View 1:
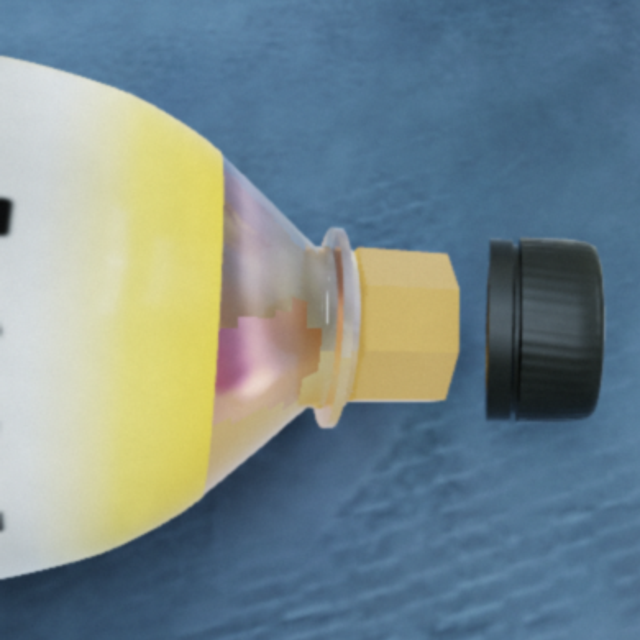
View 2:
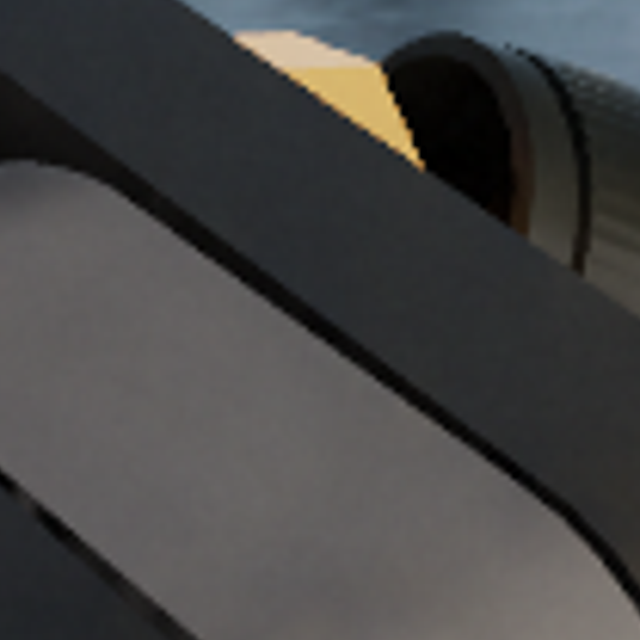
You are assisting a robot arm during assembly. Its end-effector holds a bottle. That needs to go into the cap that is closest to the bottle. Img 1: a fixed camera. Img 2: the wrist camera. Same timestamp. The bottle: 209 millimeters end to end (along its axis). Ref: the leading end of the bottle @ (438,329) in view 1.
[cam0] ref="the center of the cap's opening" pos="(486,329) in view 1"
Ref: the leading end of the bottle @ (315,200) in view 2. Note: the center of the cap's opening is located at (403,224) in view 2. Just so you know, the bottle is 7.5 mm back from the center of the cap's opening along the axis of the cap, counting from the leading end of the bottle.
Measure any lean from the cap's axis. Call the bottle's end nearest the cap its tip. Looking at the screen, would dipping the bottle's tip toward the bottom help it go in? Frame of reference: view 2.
Yes
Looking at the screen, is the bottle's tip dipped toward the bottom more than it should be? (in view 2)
No
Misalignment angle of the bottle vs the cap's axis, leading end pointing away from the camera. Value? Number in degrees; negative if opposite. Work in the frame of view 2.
+10
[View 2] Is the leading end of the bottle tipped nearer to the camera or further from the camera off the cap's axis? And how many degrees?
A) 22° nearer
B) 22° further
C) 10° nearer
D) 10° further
D
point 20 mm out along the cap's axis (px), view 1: (356,328)
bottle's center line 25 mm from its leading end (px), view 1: (268,324)
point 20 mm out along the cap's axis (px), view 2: (161,163)
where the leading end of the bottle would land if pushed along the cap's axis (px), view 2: (403,222)
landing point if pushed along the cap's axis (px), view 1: (486,329)
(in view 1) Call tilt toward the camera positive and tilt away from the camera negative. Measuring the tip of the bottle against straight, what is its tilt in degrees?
-18°
